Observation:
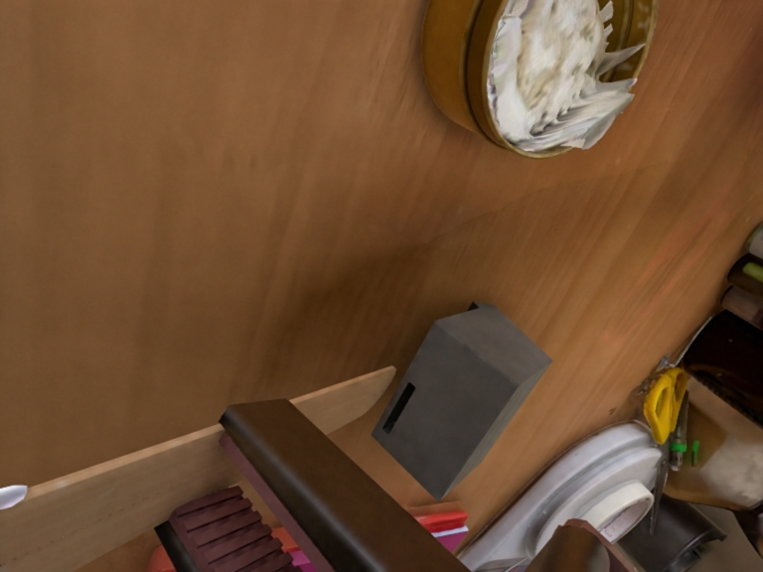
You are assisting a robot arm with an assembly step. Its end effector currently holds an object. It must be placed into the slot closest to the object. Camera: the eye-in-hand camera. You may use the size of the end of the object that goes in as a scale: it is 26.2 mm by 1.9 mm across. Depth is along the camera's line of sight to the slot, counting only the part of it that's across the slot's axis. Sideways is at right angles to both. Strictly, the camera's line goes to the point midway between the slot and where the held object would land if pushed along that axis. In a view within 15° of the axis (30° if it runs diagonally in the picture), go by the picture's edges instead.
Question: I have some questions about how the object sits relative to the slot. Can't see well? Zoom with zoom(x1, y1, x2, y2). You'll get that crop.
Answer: zoom(200, 230, 470, 500)
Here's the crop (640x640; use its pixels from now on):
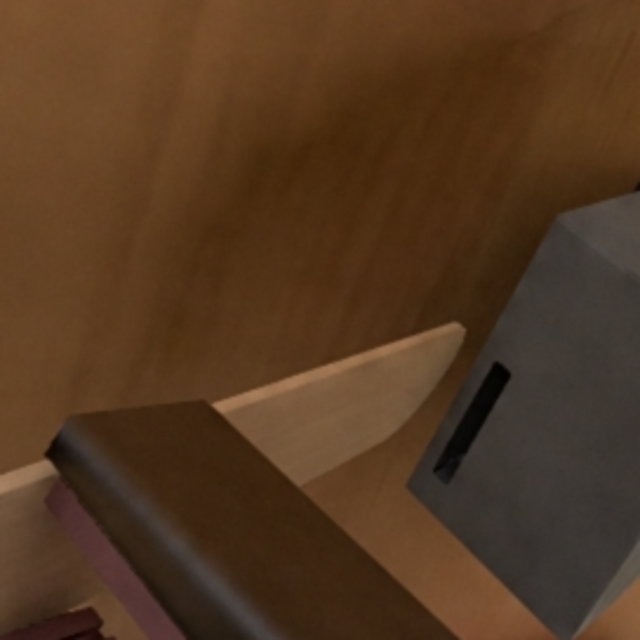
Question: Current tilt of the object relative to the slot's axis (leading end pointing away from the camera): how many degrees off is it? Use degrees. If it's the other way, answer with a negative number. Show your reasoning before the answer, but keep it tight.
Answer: Leading end at (439, 373)
50 mm back along its center line: (324, 424)
If it were straight, that would be at (251, 456)
The difference has a component of 69.4 px closer to the camera
At about 4.8 px/mm, that's 69.4 / 4.8 = 14.5 mm
Its rear end leans asin(14.5 / 50) = 17° that way, so its leading end points farther from the camera
Answer: 17
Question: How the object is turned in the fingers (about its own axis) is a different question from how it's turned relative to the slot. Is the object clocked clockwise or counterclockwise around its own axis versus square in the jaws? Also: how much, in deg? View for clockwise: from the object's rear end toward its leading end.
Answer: 0°
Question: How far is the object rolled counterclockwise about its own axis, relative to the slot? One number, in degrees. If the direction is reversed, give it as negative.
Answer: -1
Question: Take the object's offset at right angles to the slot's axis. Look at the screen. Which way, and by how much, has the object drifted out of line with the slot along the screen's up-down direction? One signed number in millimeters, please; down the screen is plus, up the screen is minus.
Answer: -10.9 mm
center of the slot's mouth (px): (470, 424)
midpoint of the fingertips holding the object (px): (73, 565)
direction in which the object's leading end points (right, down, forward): [0.34, 0.05, 0.94]
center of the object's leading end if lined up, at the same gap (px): (465, 427)
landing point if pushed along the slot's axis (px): (445, 370)
